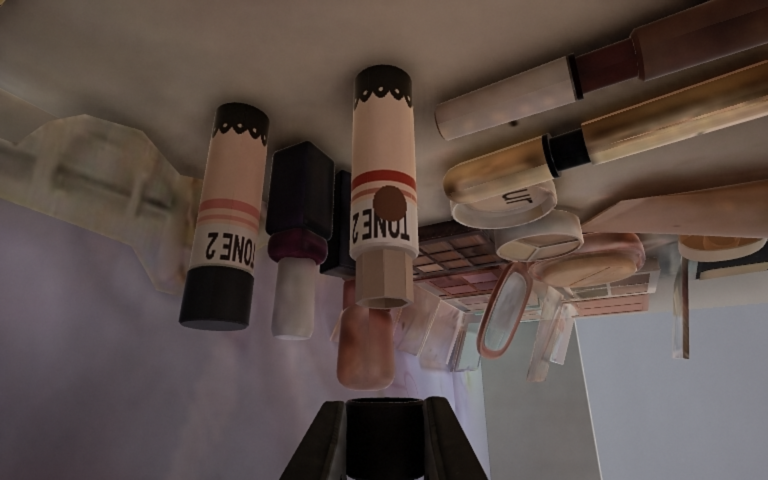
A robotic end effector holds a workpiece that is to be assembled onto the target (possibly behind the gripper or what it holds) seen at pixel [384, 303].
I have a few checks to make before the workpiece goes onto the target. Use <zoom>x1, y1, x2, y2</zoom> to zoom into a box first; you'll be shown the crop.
<zoom>280, 230, 530, 480</zoom>
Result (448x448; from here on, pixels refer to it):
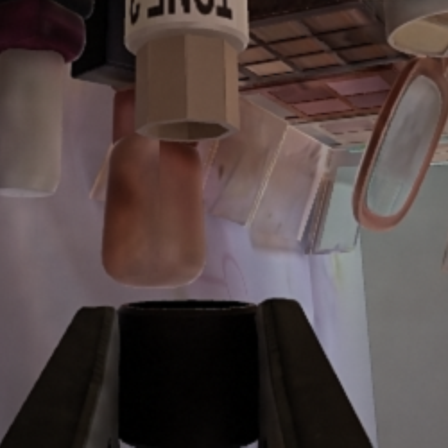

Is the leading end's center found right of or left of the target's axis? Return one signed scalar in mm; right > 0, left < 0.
0.0

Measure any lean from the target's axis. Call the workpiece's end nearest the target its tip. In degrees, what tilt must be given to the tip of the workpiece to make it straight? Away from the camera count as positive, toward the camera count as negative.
+4.6°

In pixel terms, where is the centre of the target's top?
(187, 131)

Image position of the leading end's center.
(188, 304)

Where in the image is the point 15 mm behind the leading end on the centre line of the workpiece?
(189, 426)

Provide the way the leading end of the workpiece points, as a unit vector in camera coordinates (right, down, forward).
[-0.01, -0.96, 0.29]

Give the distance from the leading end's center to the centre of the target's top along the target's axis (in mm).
23.7 mm

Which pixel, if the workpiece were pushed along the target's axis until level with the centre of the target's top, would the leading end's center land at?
(187, 133)
